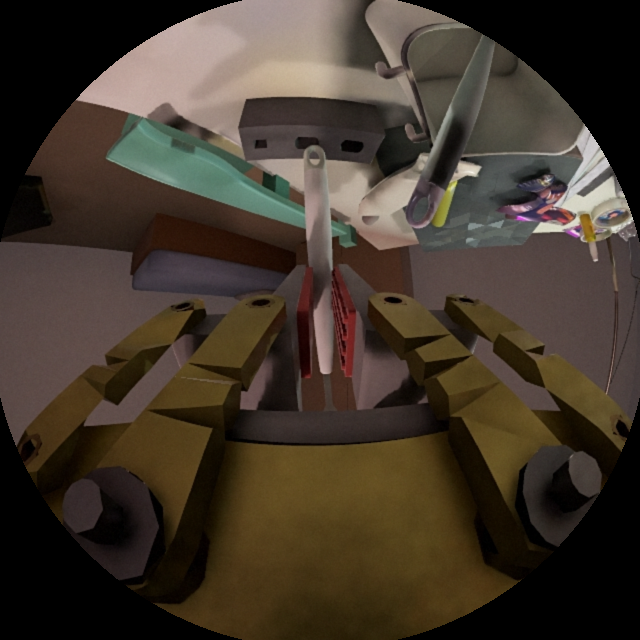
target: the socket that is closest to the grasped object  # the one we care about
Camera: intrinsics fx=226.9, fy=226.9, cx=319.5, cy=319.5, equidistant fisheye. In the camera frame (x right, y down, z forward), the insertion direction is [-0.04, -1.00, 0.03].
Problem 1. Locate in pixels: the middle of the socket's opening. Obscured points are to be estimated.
x=306, y=143

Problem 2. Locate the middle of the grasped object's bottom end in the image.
x=313, y=146

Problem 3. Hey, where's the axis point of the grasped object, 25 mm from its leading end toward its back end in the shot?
x=315, y=175

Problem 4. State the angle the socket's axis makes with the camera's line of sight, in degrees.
44

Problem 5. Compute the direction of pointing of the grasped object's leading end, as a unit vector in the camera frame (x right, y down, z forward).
[-0.05, -1.00, 0.02]

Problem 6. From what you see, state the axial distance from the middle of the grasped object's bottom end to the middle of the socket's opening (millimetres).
12.2

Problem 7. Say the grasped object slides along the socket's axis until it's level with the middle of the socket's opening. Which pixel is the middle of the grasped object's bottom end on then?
x=313, y=135

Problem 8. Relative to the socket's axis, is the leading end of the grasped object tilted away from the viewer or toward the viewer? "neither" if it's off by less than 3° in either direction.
neither

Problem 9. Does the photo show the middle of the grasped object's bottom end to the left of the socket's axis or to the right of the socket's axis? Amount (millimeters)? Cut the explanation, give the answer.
4.5 mm right

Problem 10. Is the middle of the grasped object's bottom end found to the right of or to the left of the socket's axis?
Right

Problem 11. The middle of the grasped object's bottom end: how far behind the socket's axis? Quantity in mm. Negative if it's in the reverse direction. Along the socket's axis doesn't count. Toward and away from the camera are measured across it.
-7.8

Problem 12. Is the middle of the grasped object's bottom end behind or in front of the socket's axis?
In front

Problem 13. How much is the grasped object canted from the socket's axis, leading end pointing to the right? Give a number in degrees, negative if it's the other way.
-1
